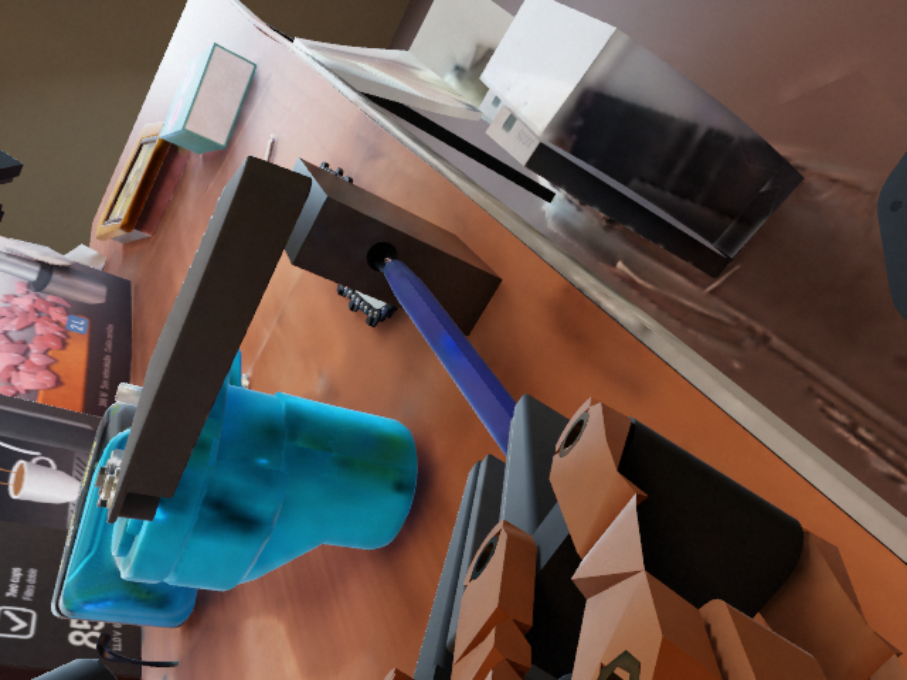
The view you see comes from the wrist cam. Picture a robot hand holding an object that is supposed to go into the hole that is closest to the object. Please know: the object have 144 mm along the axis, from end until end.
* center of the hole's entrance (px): (382, 256)
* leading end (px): (386, 259)
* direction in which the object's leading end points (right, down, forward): [-0.40, -0.50, 0.77]
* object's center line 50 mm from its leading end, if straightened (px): (439, 328)
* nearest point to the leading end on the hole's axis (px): (385, 260)
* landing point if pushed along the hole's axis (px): (382, 255)
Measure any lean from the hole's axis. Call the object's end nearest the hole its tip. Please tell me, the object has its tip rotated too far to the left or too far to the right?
Too far to the left.
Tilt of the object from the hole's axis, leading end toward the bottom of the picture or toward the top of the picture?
up
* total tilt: 4°
